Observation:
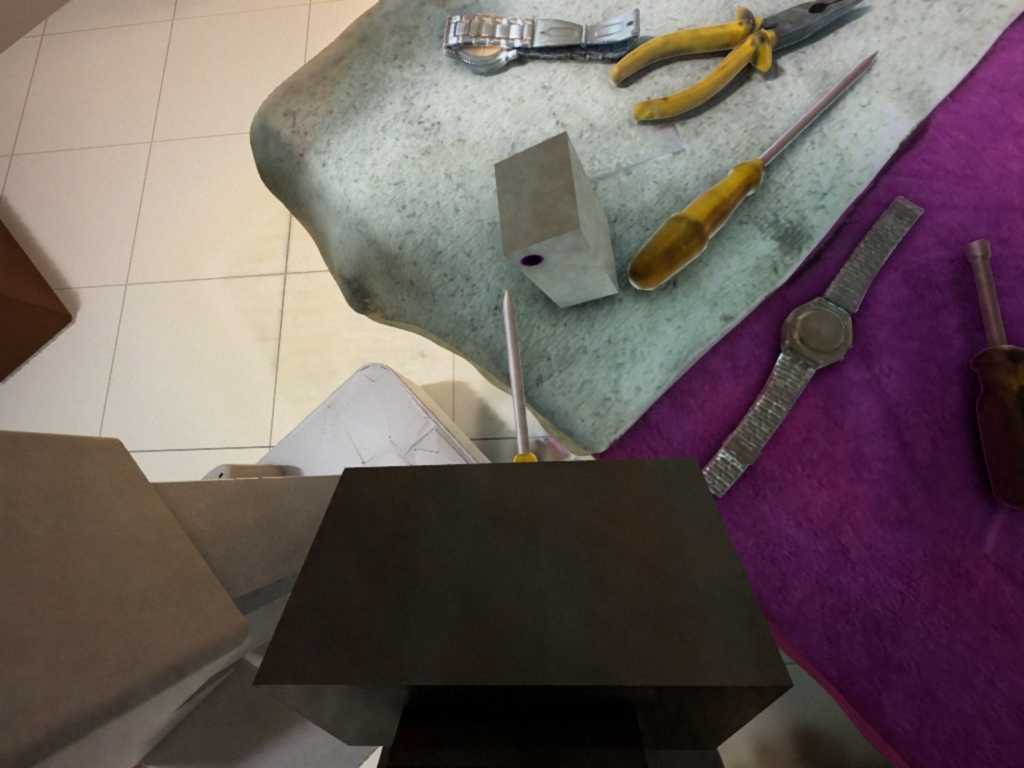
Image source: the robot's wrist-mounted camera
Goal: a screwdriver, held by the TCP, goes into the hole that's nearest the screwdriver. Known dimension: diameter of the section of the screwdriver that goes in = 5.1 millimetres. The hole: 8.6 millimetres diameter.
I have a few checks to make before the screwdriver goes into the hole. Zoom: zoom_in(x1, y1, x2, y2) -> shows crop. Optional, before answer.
zoom_in(430, 240, 550, 360)
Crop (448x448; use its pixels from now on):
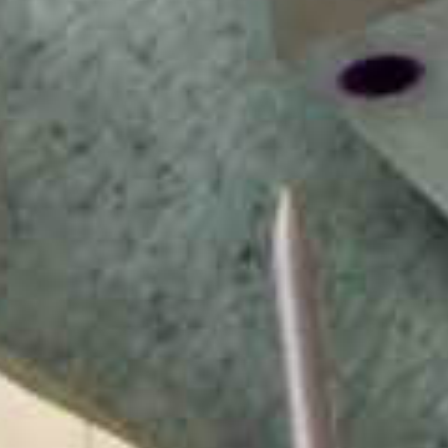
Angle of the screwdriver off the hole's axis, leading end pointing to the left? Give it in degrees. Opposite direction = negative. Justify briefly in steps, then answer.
Leading end at [287, 187]
20 mm back along its center line: [305, 357]
If it were straight, that would be at [304, 351]
The difference has a component of 0.5 px to the left
At about 8.81 px/mm, that's 0.5 / 8.81 = 0.1 mm
Its rear end leans asin(0.1 / 20) = 0° that way
=> 0
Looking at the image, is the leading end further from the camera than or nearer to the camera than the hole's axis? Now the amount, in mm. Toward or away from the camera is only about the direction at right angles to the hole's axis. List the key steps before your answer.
Leading end at [287, 187], hole at [380, 76]
Gap along the axis ≈ 13.1 mm
Pushed straight in, it lands at [276, 83]
Its miss has a component of 5.9 px nearer to the camera
Scale that way ≈ 4.26 px/mm
Offset = 5.9 / 4.26 = 1.4 mm
=> 1.4 mm nearer
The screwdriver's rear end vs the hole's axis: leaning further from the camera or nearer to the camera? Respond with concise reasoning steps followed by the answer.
Leading end at [287, 187]
20 mm back along its center line: [305, 357]
If it were straight, that would be at [304, 351]
The difference has a component of 7.5 px further from the camera
At about 2.88 px/mm, that's 7.5 / 2.88 = 2.6 mm
Its rear end leans asin(2.6 / 20) = 7° that way, so its leading end points nearer to the camera
=> Further
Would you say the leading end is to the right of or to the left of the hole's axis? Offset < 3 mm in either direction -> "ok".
Left
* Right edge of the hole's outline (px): [417, 72]
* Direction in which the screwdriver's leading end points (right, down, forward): [-0.10, -0.99, 0.08]
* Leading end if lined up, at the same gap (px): [392, 179]
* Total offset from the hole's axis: 12.3 mm
